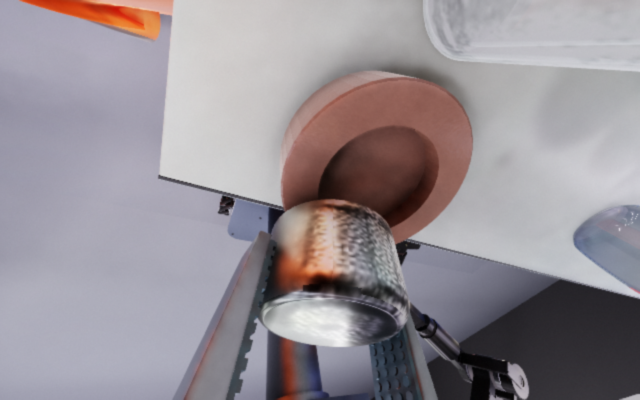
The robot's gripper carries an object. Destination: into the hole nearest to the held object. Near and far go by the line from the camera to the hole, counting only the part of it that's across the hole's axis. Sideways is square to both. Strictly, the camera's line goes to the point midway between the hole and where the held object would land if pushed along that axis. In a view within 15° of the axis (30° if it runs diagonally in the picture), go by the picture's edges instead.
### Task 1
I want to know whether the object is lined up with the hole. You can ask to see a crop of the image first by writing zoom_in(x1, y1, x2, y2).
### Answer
zoom_in(220, 70, 540, 390)
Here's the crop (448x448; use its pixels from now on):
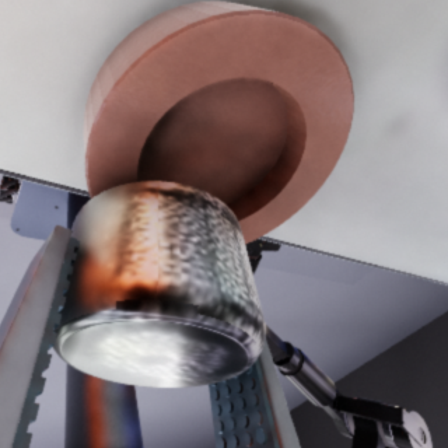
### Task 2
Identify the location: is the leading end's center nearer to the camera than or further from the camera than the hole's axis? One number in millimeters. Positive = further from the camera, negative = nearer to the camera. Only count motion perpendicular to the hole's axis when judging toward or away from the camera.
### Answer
+12.5
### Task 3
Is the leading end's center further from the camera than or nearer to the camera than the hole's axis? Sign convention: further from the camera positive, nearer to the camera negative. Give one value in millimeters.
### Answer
+12.5
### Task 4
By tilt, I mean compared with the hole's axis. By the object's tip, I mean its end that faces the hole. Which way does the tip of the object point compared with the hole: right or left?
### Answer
Right
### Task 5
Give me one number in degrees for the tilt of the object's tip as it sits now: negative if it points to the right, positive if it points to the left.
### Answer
-15°
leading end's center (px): (155, 242)
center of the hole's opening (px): (222, 166)
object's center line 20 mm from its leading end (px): (154, 290)
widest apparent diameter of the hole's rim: 182 px
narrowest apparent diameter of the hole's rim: 135 px
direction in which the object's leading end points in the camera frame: [0.06, -0.66, 0.75]
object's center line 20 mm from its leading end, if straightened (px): (168, 286)
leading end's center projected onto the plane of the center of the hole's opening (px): (150, 225)
